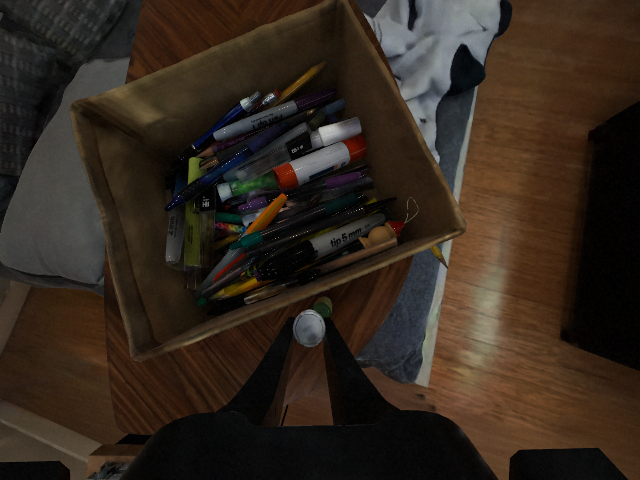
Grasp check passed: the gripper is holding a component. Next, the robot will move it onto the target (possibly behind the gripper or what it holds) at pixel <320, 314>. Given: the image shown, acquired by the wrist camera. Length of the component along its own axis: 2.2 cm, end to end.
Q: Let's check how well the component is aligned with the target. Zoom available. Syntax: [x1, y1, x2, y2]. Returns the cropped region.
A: [260, 270, 360, 370]
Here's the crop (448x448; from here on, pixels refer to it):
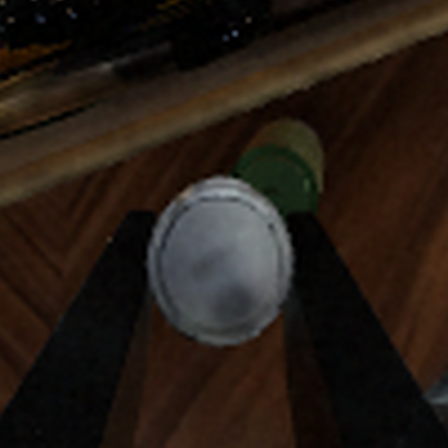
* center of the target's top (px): (269,200)
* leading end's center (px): (221,243)
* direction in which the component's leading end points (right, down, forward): [-0.06, 0.25, 0.97]
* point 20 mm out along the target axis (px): (262,229)
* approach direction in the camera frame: [0.06, 0.12, 0.99]
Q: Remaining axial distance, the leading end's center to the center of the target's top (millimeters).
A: Unclear when looking along the axis: probably 22 to 42 mm. A side view would help.
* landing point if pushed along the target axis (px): (243,186)
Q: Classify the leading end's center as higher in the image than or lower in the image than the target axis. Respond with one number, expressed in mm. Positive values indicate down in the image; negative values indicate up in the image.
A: -2.5
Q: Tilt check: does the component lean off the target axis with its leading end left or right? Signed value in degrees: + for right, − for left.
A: -7
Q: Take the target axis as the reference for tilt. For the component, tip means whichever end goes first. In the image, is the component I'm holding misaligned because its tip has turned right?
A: No
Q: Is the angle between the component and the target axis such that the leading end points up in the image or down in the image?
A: down
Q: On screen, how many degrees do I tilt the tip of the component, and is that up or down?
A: 7°, up
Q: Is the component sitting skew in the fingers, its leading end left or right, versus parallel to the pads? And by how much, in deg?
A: right, 1°
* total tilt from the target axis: 10°
